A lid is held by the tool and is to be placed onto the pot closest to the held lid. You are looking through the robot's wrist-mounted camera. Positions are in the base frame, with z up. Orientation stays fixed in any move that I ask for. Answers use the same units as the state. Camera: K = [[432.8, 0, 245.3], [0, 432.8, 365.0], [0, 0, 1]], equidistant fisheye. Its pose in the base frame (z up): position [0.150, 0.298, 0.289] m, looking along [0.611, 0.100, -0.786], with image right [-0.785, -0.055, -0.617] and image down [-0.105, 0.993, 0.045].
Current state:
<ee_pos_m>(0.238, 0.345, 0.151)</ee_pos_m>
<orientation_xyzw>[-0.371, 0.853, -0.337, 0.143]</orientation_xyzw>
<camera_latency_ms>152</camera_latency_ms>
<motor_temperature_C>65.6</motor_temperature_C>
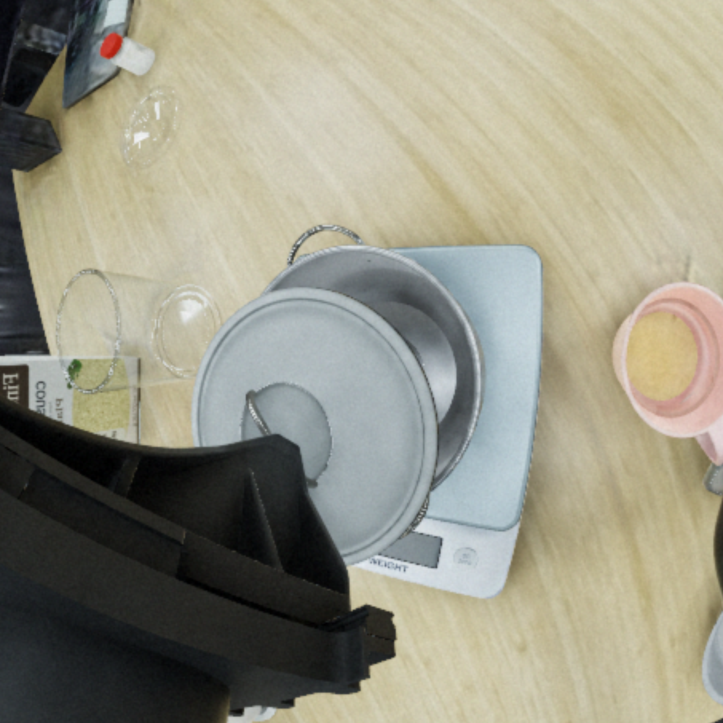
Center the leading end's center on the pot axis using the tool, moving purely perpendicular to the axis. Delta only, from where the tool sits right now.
(-0.011, -0.021, 0.000)
